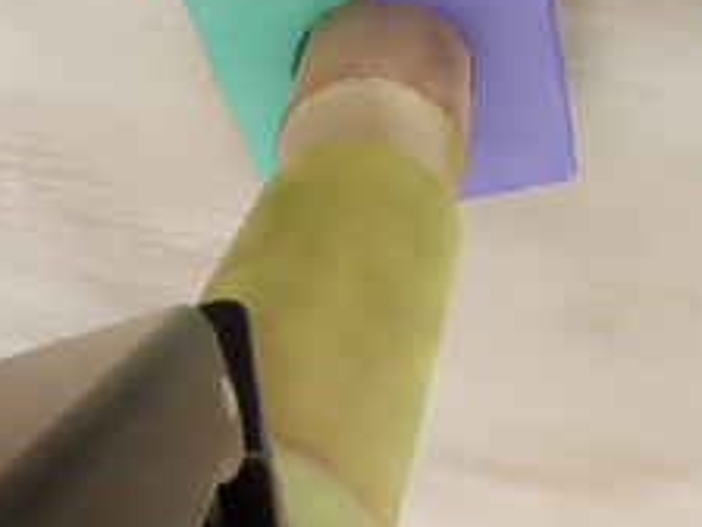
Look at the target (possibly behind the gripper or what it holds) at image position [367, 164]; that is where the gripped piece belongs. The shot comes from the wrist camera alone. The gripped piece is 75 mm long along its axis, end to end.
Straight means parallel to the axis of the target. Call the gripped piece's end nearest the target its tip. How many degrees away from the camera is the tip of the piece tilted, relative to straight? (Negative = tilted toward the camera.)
4°
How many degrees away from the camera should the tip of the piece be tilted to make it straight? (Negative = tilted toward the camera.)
-4°
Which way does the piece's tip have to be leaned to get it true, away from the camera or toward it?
Toward
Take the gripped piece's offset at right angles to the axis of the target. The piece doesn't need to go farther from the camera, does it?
Yes, it does.
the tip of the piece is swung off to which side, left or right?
right
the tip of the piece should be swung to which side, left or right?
left
